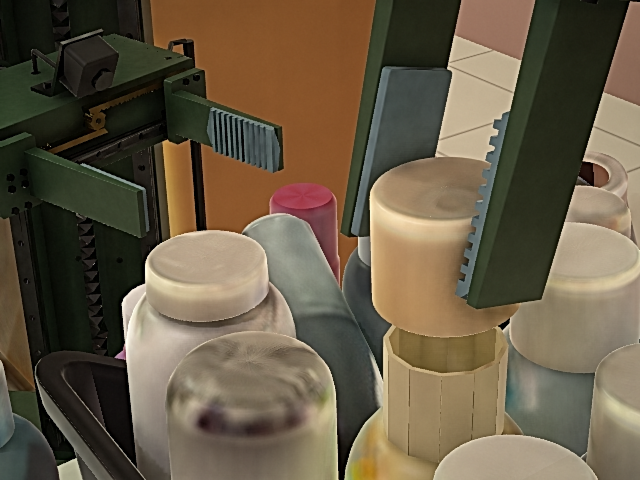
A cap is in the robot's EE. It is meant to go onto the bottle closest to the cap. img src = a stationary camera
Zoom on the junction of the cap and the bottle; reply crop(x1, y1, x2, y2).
crop(280, 120, 600, 440)
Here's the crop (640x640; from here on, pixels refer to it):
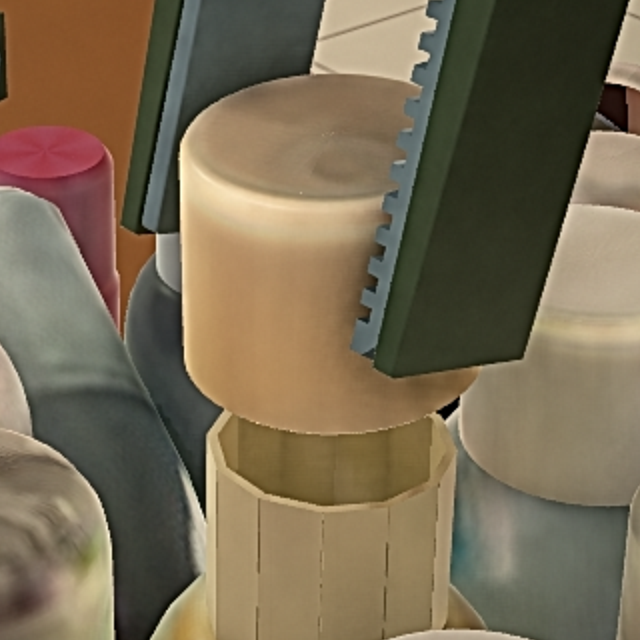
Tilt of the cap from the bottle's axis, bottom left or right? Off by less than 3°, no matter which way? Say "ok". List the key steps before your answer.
Bottom at (333, 352)
30 mm back along its center line: (329, 151)
If it were straight, that would be at (340, 148)
The difference has a component of 10.5 px left
At about 7.94 px/mm, that's 10.5 / 7.94 = 1.3 mm
Its upper end leans asin(1.3 / 30) = 2° that way, so its bottom points right
So: ok
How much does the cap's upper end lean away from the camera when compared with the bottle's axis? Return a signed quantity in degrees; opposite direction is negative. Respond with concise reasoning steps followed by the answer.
If it were straight, the cap would be seen about 59° from end-on
It's seen about 58° from end-on
Its upper end leans 59 - 58 = 1° toward the camera, so its bottom points away from the camera
So: -1
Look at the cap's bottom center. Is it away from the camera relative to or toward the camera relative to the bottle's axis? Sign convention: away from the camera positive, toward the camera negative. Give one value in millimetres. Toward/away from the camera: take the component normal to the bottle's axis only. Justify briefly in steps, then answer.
Bottom at (333, 352), bottle at (331, 442)
Gap along the axis ≈ 16.2 mm
Pushed straight on, it lands at (330, 455)
Its miss has a component of 13.4 px toward the camera
Scale that way ≈ 4.0 px/mm
Offset = 13.4 / 4.0 = 3.4 mm
So: -3.4
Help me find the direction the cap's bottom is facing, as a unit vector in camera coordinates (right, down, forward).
[0.07, 0.87, 0.49]
